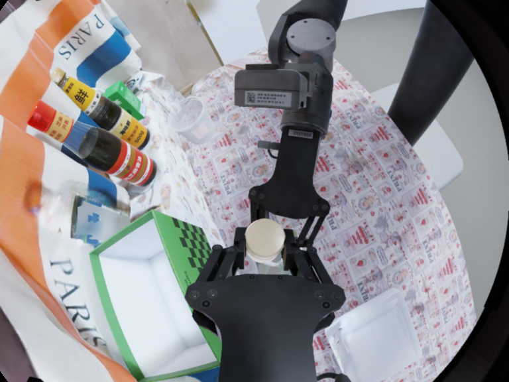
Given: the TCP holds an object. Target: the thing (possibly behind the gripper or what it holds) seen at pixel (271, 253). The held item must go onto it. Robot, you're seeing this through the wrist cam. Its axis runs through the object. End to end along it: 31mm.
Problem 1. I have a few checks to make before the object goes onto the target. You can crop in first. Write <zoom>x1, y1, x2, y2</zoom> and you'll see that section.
<zoom>210, 200, 310, 300</zoom>
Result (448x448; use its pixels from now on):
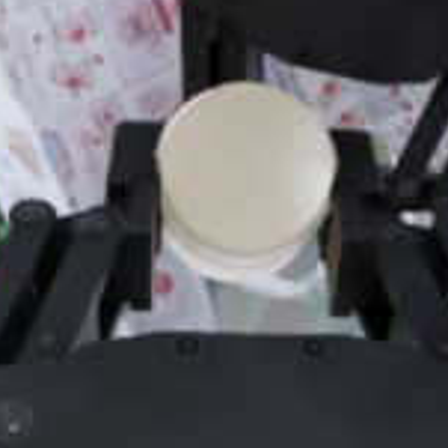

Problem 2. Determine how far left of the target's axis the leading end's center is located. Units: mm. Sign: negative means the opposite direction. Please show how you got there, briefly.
Leading end at (236, 206), target at (273, 240)
Gap along the axis ≈ 13.6 mm
Pushed straight on, it lands at (250, 207)
Its miss has a component of 23.1 px left
Scale that way ≈ 4.74 px/mm
Offset = 23.1 / 4.74 = 4.9 mm
=> 4.9

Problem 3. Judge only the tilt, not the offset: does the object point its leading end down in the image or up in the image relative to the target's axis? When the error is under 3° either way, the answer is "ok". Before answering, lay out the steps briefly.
Leading end at (236, 206)
30 mm back along its center line: (247, 167)
If it were straight, that would be at (197, 201)
The difference has a component of 34.3 px up in the image
At about 6.05 px/mm, that's 34.3 / 6.05 = 5.7 mm
Its tail end leans asin(5.7 / 30) = 11° that way, so its leading end points down in the image
=> Down

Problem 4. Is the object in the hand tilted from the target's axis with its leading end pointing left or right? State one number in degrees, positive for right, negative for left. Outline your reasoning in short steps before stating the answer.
Leading end at (236, 206)
30 mm back along its center line: (247, 167)
If it were straight, that would be at (197, 201)
The difference has a component of 47.2 px right
At about 5.92 px/mm, that's 47.2 / 5.92 = 8.0 mm
Its tail end leans asin(8.0 / 30) = 15° that way, so its leading end points left
=> -15

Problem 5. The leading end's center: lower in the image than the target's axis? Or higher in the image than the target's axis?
Higher

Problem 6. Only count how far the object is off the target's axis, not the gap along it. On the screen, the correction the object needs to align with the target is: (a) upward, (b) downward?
(b) downward

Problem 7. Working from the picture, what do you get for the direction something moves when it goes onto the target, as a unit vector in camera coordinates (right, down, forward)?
[0.25, 0.27, 0.93]

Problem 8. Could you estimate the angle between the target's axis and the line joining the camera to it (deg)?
10°

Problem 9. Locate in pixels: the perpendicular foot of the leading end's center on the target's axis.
(261, 241)
